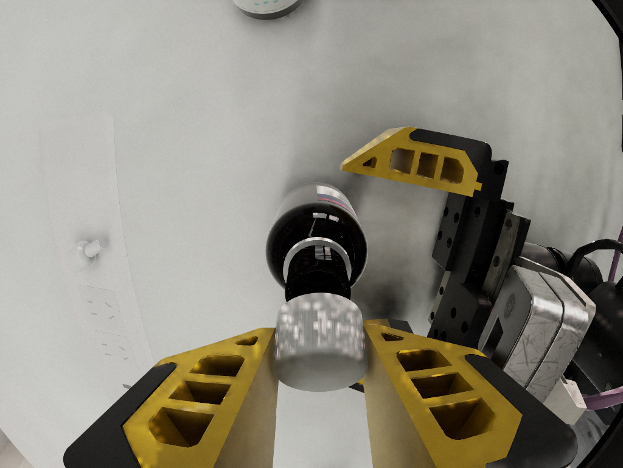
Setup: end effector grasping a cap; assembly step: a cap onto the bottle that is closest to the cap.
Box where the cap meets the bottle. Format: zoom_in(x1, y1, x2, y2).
zoom_in(220, 230, 400, 410)
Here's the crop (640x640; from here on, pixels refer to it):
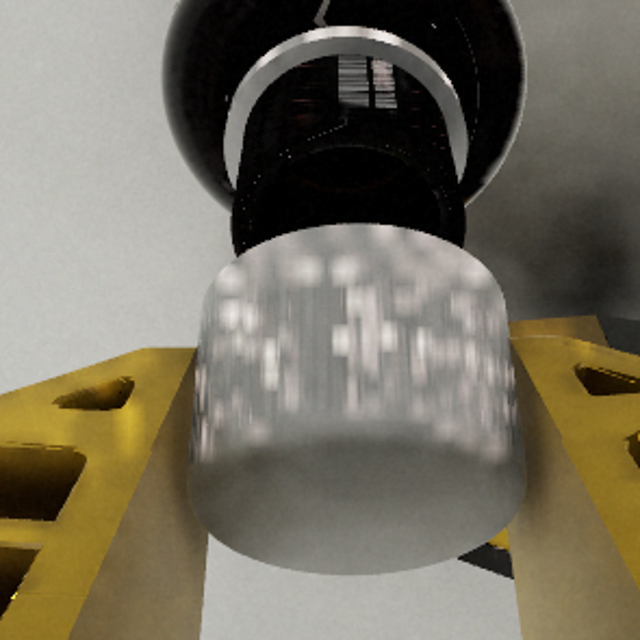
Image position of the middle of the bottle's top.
[348, 230]
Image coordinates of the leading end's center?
[353, 322]
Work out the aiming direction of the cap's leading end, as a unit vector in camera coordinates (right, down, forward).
[0.00, -0.60, 0.80]
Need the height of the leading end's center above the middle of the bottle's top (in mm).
12.1
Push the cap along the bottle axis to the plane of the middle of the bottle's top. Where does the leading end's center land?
[350, 253]
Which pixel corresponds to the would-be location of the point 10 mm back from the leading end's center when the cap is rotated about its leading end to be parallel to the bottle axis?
[355, 391]
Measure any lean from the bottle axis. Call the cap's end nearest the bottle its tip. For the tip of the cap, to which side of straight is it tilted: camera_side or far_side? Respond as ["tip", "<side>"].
["tip", "camera_side"]
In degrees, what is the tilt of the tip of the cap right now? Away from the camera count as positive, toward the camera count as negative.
-18°
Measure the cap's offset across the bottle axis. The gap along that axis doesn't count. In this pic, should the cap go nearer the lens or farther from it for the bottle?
Nearer
